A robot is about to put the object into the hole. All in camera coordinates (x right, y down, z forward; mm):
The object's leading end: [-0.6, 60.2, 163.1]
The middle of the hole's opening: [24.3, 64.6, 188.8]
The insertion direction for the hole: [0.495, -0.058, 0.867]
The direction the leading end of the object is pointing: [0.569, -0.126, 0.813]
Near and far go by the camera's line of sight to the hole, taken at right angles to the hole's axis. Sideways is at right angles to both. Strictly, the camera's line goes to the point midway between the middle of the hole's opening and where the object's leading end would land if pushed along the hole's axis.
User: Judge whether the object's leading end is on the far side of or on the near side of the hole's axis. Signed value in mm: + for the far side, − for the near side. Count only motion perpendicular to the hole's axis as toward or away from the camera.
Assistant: 2
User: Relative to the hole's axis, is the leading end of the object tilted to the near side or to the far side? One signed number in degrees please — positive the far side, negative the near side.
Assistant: -6.5
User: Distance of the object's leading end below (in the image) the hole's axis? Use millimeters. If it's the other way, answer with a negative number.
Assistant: -11
